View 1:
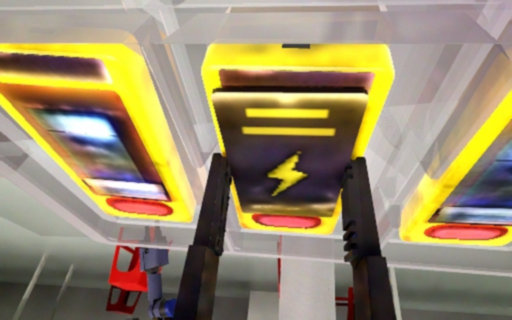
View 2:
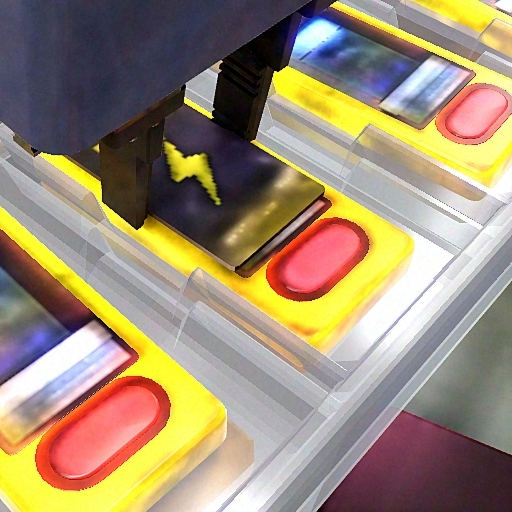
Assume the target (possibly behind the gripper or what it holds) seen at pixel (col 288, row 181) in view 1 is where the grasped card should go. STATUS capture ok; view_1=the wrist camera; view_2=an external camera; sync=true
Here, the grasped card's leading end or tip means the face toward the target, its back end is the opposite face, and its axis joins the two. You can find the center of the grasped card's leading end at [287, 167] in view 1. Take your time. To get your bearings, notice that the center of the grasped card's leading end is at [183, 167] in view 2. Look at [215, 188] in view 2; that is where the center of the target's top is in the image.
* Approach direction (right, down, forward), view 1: [0.10, -0.82, 0.56]

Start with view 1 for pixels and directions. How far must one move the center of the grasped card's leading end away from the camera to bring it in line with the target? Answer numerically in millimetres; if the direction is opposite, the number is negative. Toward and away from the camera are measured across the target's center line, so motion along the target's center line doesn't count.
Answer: +14
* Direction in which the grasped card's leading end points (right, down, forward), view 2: [-0.05, 0.65, 0.75]
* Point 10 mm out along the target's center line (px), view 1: [287, 201]

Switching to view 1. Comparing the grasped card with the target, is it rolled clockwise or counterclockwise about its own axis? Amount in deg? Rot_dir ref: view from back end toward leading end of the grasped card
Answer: Counterclockwise, 1°

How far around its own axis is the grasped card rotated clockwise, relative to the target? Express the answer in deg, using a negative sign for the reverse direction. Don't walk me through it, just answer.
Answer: -1
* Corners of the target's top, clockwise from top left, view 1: [196, 65], [400, 69], [332, 236], [240, 230]
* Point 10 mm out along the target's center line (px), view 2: [215, 167]
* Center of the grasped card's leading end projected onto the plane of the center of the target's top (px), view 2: [183, 170]
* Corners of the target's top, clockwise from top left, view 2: [24, 142], [143, 69], [422, 239], [311, 348]
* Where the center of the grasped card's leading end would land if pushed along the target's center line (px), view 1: [287, 164]

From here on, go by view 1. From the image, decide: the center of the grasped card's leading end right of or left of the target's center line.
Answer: Left

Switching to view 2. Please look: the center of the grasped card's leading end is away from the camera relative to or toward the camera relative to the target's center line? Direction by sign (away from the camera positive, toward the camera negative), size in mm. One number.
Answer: +9

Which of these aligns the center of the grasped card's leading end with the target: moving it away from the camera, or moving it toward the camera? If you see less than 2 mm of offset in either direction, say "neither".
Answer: Toward
